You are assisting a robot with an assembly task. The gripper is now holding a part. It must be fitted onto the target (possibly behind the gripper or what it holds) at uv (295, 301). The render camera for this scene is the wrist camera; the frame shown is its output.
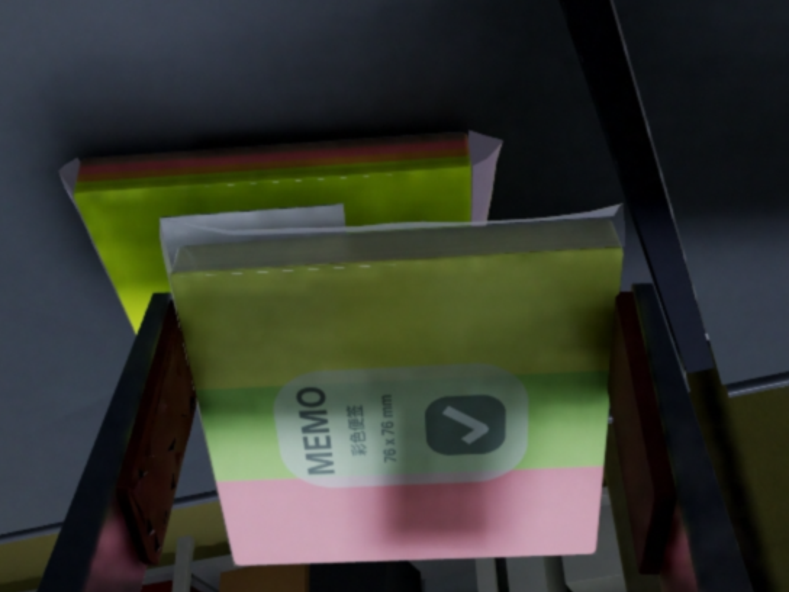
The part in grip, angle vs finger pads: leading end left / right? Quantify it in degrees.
left, 3 deg
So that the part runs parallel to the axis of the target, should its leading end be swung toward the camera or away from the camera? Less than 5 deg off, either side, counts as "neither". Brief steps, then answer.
If it were straight, the part would be seen about 59° from end-on
It's seen about 42° from end-on
Its tail end leans 59 - 42 = 17° toward the camera, so its leading end points away from the camera
So: toward
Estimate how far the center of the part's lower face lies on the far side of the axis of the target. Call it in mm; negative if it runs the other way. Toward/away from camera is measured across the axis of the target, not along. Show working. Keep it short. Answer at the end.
Leading end at [398, 393], target at [295, 301]
Gap along the axis ≈ 26.8 mm
Pushed straight on, it lands at [394, 286]
Its miss has a component of 14.3 px toward the camera
Scale that way ≈ 2.72 px/mm
Offset = 14.3 / 2.72 = 5.3 mm
So: -5.3
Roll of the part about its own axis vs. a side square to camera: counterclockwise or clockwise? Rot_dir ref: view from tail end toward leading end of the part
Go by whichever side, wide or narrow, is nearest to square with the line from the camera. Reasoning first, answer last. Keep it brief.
Across its leading end, its midline runs from [203, 402] to [600, 384]
Square to the camera, that would run from [202, 398] to [600, 388]
So it's rolled about 2° counterclockwise
So: counterclockwise
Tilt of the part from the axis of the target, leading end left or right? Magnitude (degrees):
right, 1 deg
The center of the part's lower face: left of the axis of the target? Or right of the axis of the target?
right
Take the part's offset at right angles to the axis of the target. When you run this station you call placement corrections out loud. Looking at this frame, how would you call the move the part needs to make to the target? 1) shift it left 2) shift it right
1
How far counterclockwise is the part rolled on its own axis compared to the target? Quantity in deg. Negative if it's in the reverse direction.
0
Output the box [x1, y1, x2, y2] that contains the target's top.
[65, 165, 479, 399]
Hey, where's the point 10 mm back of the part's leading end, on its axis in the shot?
[399, 428]
